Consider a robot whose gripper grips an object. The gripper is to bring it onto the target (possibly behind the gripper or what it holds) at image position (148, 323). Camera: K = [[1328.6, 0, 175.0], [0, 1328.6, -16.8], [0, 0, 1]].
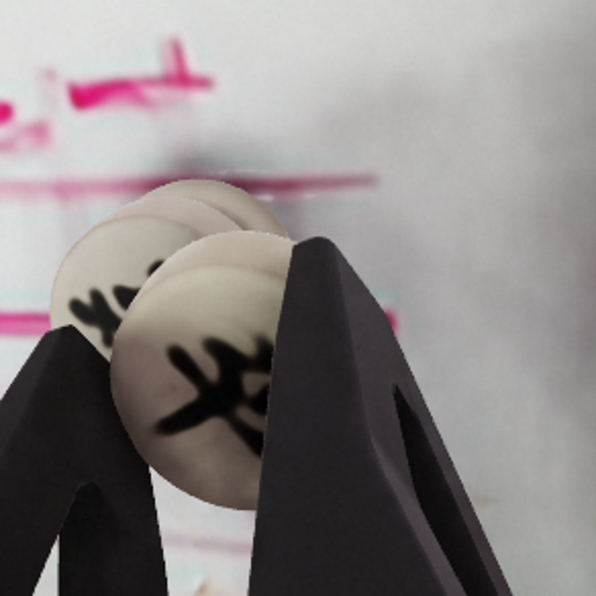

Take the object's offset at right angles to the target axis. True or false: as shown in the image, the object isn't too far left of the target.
True
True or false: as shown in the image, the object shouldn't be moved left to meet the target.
False
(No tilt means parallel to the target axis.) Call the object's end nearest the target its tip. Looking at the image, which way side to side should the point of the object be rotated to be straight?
Right
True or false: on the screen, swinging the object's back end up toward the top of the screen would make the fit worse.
False
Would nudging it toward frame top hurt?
Yes
